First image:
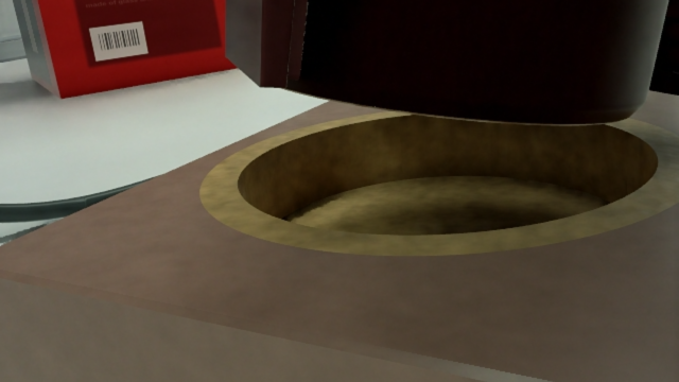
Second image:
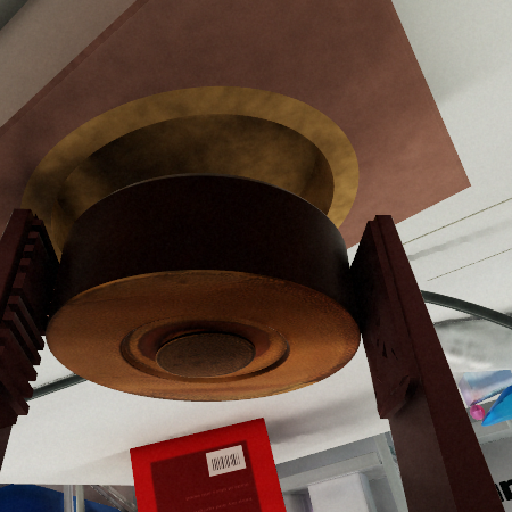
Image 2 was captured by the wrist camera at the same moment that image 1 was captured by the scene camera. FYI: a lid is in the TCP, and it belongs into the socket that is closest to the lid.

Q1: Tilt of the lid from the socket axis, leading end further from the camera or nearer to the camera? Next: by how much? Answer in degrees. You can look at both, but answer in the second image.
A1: Further, 3°

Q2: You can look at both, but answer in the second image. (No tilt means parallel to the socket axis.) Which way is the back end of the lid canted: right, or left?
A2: It's canted left.
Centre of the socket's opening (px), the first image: (437, 156)
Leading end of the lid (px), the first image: (434, 87)
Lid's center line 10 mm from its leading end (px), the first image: (441, 38)
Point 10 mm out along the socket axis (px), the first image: (434, 111)
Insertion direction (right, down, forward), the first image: [0.10, 0.94, 0.32]
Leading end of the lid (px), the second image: (208, 264)
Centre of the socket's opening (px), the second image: (199, 224)
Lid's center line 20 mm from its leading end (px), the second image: (206, 325)
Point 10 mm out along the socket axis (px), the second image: (205, 251)
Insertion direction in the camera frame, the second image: [-0.21, -0.85, 0.48]
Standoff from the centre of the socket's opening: 14.9 mm
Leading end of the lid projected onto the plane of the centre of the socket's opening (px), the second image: (199, 223)
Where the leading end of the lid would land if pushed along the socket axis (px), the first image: (438, 157)
